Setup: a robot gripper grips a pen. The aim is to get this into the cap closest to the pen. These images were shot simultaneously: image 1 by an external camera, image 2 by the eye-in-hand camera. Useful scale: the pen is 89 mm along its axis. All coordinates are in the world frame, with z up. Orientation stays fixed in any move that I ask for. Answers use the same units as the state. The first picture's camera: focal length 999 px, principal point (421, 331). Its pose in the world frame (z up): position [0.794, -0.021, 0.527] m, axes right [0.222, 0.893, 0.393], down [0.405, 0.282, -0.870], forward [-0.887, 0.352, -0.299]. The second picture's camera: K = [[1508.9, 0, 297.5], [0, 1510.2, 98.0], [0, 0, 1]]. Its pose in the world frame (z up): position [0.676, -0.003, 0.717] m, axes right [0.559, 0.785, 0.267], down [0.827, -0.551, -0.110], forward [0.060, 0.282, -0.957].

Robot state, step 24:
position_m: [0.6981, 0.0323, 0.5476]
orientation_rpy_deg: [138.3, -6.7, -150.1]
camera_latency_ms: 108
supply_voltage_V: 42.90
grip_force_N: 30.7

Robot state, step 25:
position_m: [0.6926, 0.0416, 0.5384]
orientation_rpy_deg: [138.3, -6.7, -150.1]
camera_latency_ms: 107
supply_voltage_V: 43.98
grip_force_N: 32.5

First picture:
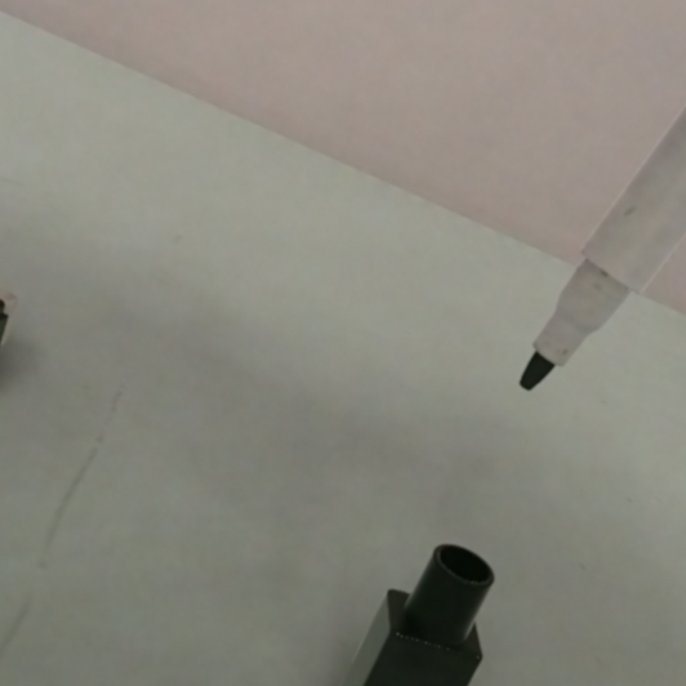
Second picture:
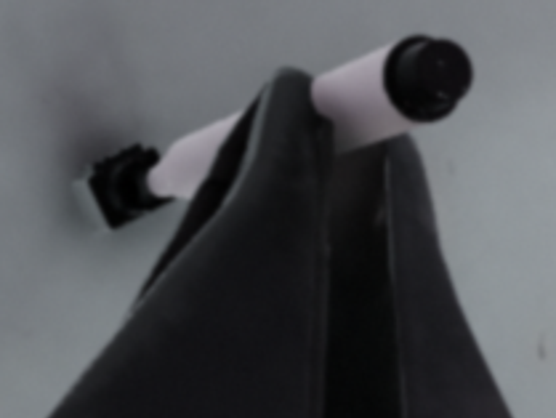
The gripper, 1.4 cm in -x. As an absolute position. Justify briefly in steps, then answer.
Now at [0.6926, 0.0416, 0.5384]
Move by [-0.0140, 0.0000, 0.0000]
x: 0.6926 - 0.0140 = 0.6786
y: 0.0416 + 0.0000 = 0.0416
z: 0.5384 + 0.0000 = 0.5384
=> [0.6786, 0.0416, 0.5384]
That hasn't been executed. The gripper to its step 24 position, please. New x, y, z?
[0.6981, 0.0323, 0.5476]
